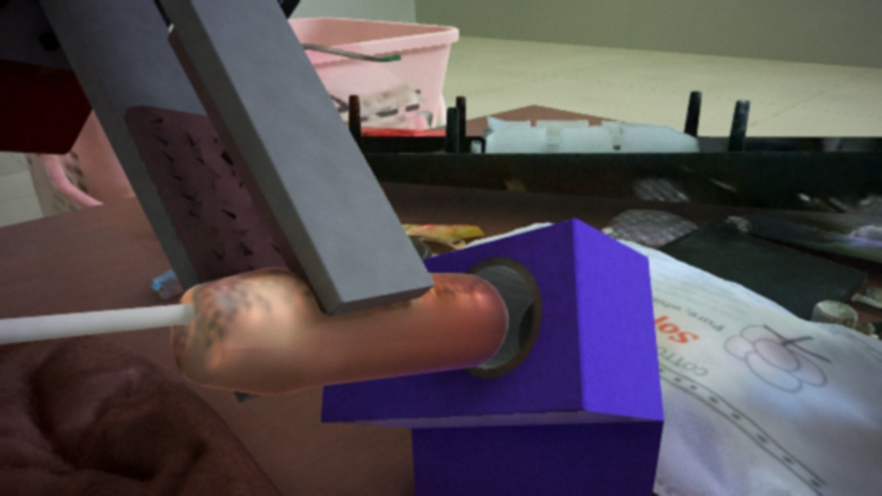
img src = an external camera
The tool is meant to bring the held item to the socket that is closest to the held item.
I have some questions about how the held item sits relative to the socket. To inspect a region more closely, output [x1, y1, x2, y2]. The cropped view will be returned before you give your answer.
[170, 106, 560, 496]
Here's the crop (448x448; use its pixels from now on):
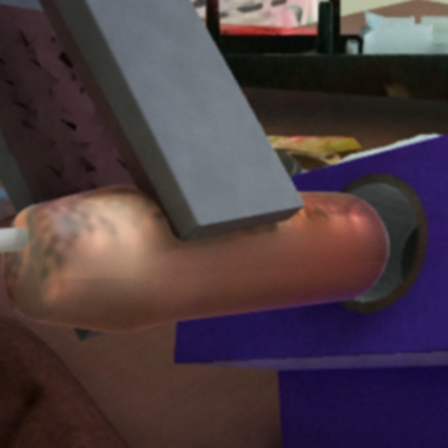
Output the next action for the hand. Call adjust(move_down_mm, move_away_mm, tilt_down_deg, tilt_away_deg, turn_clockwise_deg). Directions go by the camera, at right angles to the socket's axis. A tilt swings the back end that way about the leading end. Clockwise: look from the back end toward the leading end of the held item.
adjust(-0.9, 0.1, -11, 6, 0)
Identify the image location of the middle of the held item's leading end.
[362, 244]
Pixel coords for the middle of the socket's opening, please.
[368, 241]
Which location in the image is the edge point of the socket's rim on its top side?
[384, 183]
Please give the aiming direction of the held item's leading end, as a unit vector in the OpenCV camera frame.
[0.64, 0.04, 0.77]
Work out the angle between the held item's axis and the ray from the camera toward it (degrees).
36°
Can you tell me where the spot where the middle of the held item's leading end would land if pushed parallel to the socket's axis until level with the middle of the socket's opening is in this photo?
[367, 246]
